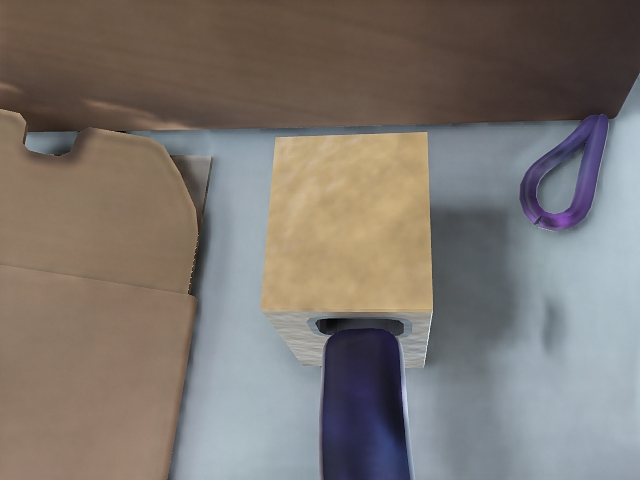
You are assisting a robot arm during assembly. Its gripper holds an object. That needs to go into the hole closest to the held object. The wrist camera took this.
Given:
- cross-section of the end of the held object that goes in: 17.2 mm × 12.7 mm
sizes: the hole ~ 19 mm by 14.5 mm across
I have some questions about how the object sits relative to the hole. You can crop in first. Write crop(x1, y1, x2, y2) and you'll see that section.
crop(220, 210, 490, 480)
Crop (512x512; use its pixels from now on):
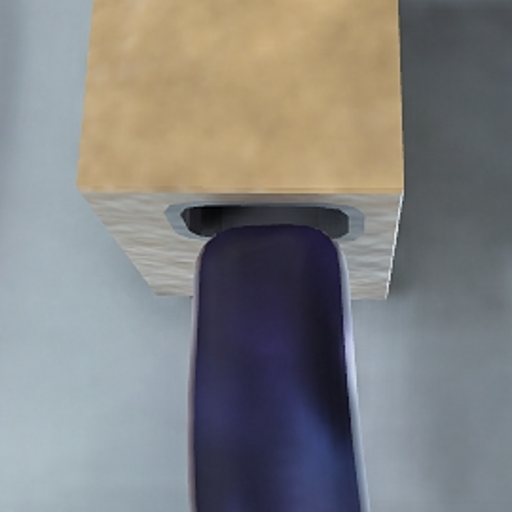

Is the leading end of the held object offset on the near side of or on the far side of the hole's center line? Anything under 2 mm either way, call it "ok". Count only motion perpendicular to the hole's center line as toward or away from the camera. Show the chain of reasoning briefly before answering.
Leading end at [269, 235], hole at [265, 223]
Gap along the axis ≈ 2.3 mm
Pushed straight in, it lands at [269, 215]
Its miss has a component of 7.8 px to the near side
Scale that way ≈ 2.36 px/mm
Offset = 7.8 / 2.36 = 3.3 mm
=> near side

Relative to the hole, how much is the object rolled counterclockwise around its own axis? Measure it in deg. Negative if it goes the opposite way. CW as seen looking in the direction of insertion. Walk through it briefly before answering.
Across its leading end, its midline runs from [211, 237] to [327, 232]
Matched to the hole, that would run from [211, 238] to [327, 232]
So it's rolled about 1° clockwise
=> -1

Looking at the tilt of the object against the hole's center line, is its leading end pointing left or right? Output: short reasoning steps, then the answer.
Leading end at [269, 235]
20 mm back along its center line: [276, 418]
If it were straight, that would be at [266, 422]
The difference has a component of 10.8 px right
At about 9.68 px/mm, that's 10.8 / 9.68 = 1.1 mm
Its back end leans asin(1.1 / 20) = 3° that way, so its leading end points left
=> left

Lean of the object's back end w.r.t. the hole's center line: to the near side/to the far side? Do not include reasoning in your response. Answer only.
near side

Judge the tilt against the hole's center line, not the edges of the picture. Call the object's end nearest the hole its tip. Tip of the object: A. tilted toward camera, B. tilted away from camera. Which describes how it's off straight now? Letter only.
B
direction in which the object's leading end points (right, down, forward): [0.00, -0.86, 0.52]
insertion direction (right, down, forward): [0.05, -0.92, 0.40]
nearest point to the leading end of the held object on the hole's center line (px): [265, 242]
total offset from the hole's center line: 3.4 mm
